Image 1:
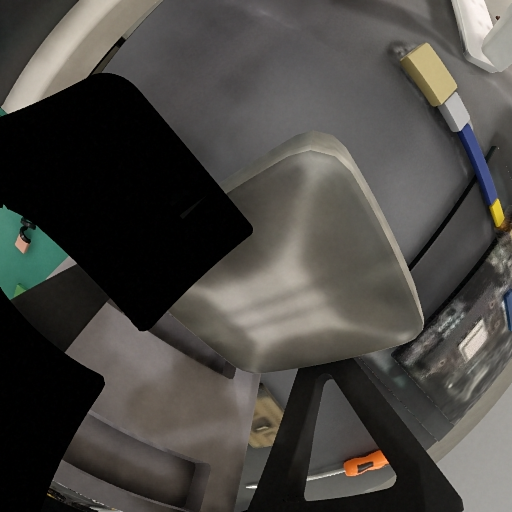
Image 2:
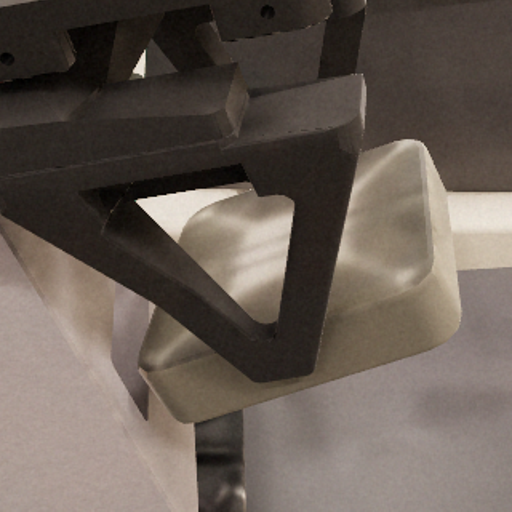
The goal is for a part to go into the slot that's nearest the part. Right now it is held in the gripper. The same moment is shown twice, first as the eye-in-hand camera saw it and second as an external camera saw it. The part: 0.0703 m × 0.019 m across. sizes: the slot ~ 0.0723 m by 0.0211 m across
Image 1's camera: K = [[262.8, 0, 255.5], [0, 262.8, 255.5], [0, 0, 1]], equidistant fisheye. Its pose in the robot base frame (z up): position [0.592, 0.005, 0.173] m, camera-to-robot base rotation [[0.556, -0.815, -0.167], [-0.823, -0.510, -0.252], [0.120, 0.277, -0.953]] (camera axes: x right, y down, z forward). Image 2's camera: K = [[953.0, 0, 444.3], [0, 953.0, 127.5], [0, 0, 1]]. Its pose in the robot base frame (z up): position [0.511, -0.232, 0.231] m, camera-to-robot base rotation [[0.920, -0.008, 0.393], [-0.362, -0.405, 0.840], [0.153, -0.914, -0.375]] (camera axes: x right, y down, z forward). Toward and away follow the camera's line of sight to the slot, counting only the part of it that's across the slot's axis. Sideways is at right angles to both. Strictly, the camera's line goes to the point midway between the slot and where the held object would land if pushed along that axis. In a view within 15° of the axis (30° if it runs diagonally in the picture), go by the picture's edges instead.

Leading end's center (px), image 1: (197, 313)
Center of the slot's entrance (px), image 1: (170, 319)
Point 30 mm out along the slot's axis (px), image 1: (206, 284)
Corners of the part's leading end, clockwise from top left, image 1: (153, 243), (250, 338), (240, 372), (126, 275)
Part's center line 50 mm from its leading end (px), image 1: (310, 273)
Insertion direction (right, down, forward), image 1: [-0.63, 0.57, 0.53]
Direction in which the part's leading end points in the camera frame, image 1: [-0.78, 0.36, 0.52]
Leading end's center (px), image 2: (177, 310)
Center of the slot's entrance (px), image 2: (132, 307)
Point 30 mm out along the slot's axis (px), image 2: (238, 265)
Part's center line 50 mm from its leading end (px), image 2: (350, 253)
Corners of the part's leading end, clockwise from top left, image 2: (184, 216), (214, 264), (169, 422), (130, 369)
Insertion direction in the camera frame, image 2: [-0.93, 0.36, -0.12]
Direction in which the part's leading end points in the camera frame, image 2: [-0.94, 0.32, 0.14]
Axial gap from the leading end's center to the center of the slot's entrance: 11.5 mm
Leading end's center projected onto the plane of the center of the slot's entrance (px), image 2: (135, 327)
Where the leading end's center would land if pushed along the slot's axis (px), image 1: (184, 324)

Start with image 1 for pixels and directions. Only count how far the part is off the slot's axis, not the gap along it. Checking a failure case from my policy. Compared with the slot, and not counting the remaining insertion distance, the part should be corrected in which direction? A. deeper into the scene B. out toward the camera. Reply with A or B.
B

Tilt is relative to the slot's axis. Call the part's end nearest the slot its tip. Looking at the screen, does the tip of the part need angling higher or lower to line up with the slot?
Lower

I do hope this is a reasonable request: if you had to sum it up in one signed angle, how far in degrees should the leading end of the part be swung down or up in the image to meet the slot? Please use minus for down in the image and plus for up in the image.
-15°
